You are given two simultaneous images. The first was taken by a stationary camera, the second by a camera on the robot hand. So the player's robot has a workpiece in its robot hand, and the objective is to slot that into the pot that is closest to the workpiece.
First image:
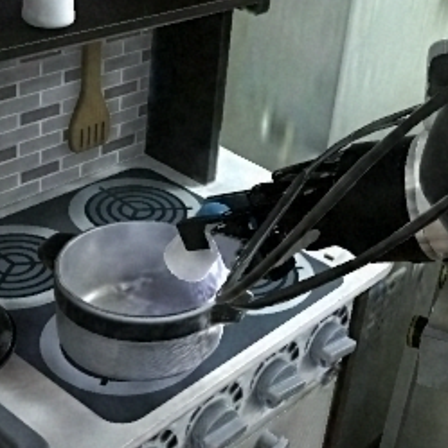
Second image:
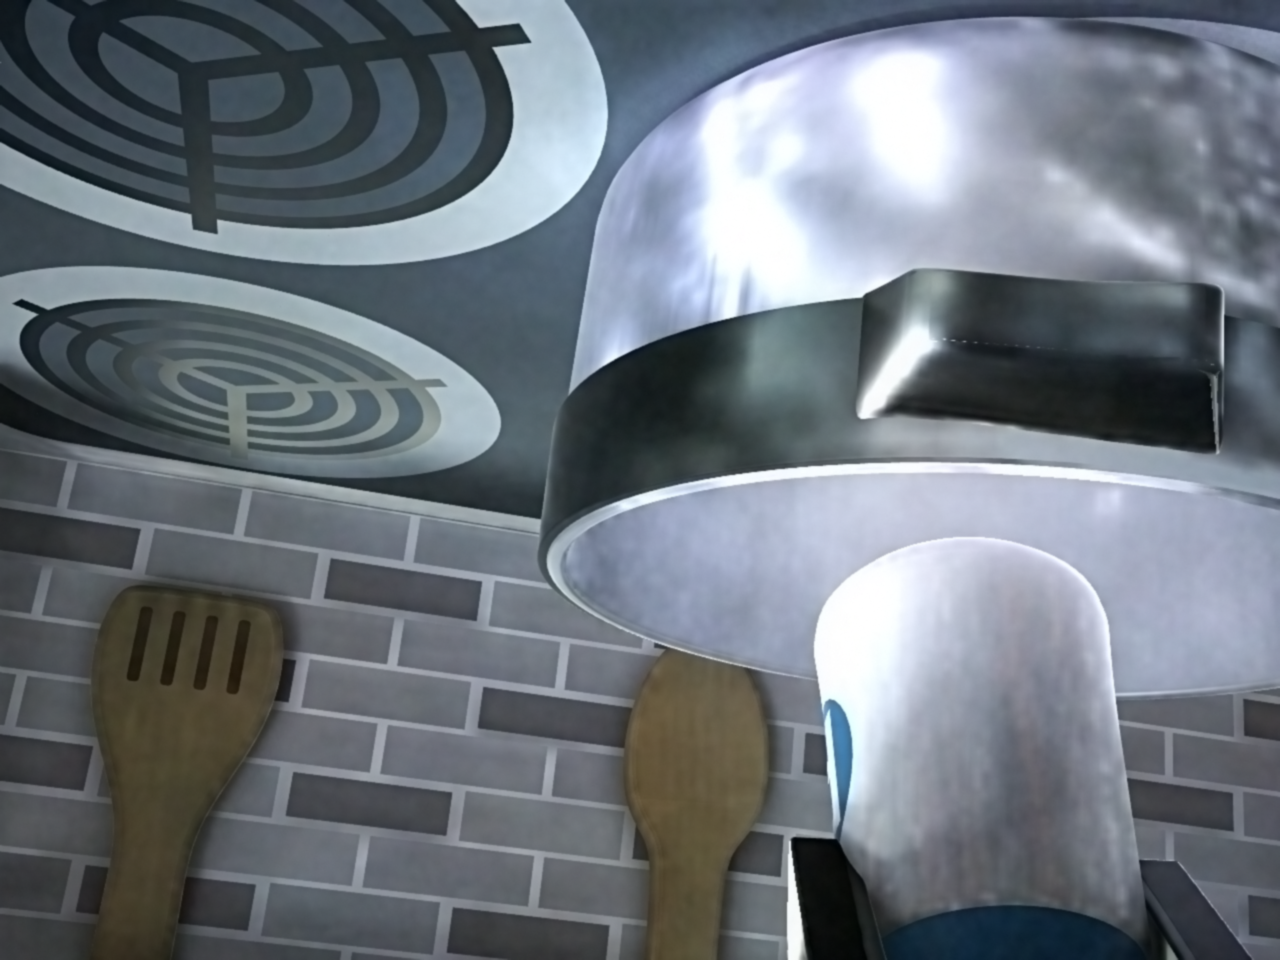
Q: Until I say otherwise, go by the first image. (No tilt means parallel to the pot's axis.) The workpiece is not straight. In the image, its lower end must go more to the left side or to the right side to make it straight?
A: right

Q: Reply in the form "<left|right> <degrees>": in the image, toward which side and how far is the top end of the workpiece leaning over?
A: right 21

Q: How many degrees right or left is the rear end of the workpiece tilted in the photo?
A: 21° right.

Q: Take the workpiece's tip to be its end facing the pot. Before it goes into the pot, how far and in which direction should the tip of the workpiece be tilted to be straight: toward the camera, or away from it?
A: 16° toward the camera

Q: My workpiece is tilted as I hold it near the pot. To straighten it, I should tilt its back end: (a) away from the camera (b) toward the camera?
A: a

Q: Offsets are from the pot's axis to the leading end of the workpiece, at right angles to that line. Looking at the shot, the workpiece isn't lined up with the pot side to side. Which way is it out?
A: Right

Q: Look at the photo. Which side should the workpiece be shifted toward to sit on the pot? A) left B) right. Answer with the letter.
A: A

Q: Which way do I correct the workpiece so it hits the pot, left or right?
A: left

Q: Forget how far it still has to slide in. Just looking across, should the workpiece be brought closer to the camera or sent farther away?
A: farther away

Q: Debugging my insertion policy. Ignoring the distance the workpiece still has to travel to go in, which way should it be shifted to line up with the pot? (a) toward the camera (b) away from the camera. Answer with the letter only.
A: b

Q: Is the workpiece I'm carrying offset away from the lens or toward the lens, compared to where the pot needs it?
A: It's offset toward the lens.
